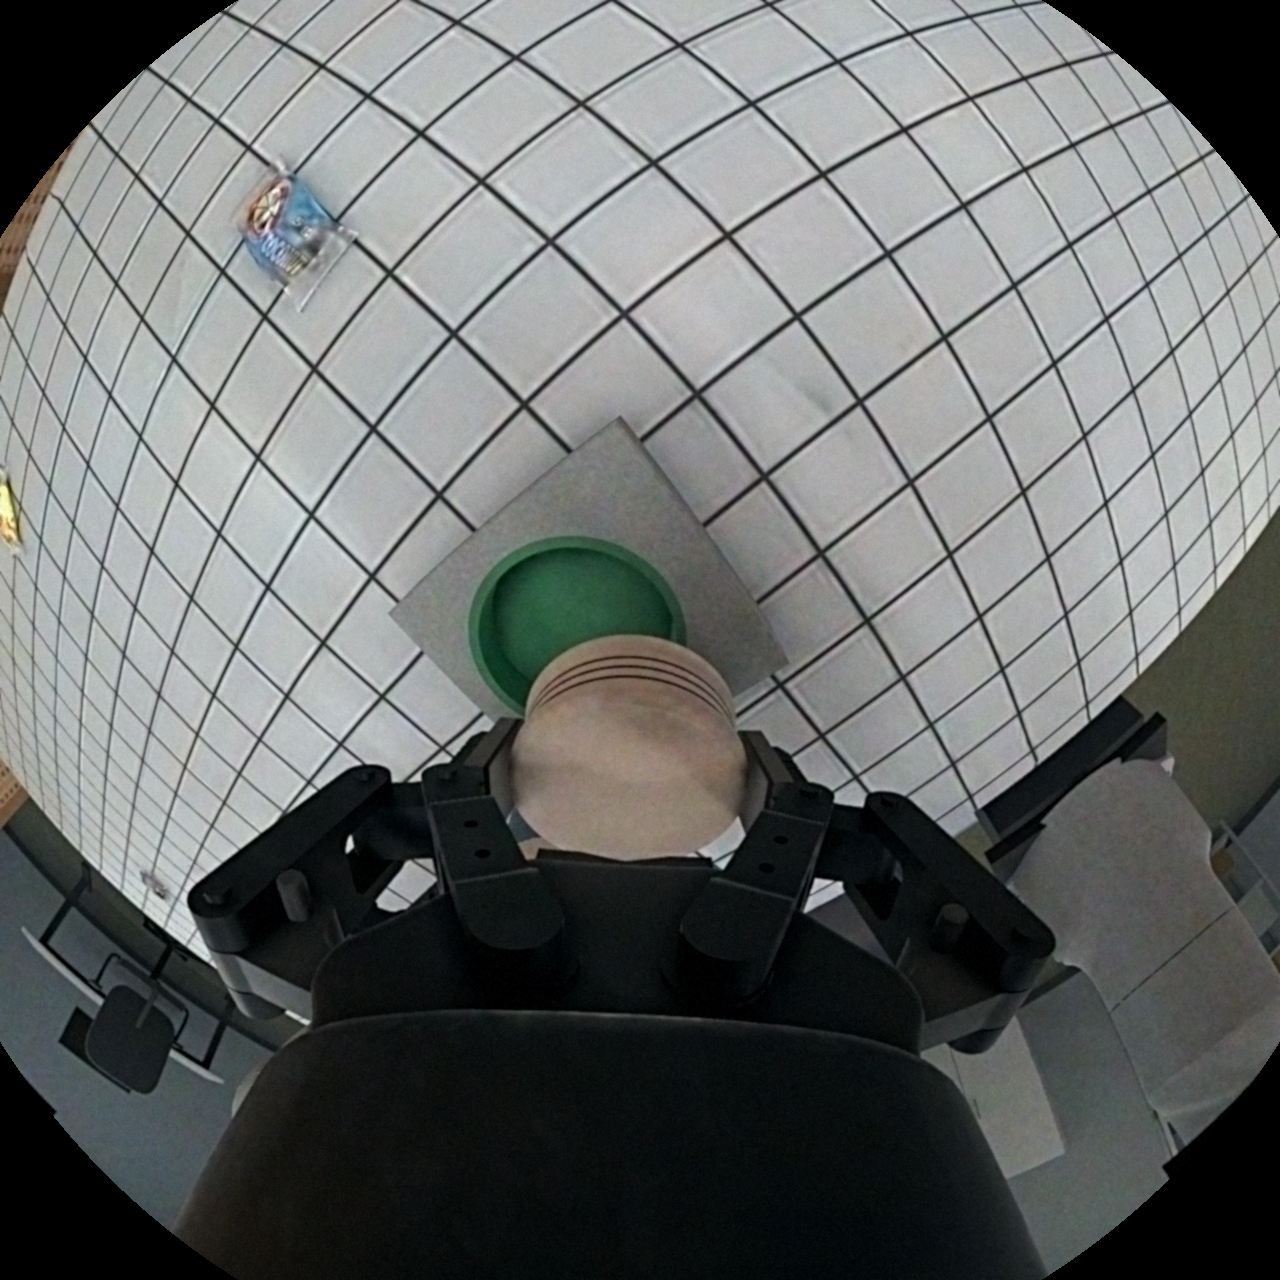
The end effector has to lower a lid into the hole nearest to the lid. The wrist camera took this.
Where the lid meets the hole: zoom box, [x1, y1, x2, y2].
[420, 360, 920, 860]
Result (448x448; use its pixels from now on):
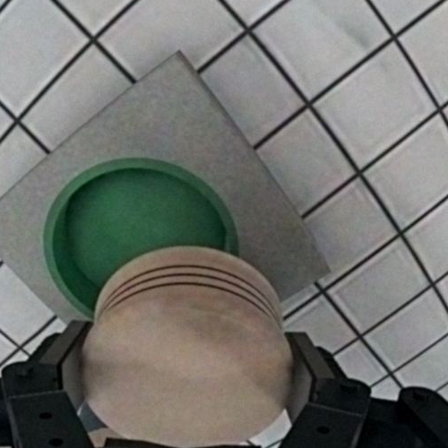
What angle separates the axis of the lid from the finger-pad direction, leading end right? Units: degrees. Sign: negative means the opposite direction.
0
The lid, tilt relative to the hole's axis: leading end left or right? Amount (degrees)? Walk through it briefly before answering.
Leading end at (188, 328)
30 mm back along its center line: (185, 391)
If it were straight, that would be at (187, 389)
The difference has a component of 0.8 px left
At about 3.41 px/mm, that's 0.8 / 3.41 = 0.2 mm
Its back end leans asin(0.2 / 30) = 0° that way
Answer: 0°
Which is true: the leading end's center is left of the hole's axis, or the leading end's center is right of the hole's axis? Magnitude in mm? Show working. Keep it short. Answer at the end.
Leading end at (188, 328), hole at (139, 254)
Gap along the axis ≈ 23.0 mm
Pushed straight in, it lands at (189, 292)
Its miss has a component of 55.0 px right
Scale that way ≈ 2.65 px/mm
Offset = 55.0 / 2.65 = 20.8 mm
Answer: Right, 20.8 mm
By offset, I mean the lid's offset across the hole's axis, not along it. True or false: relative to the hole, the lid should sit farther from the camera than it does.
False
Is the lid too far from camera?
Yes
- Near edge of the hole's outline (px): (147, 168)
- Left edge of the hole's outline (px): (52, 243)
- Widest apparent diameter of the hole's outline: 178 px
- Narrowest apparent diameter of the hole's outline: 157 px
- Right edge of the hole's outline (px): (227, 265)
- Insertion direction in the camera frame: [0.00, -0.46, 0.89]
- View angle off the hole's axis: 28°
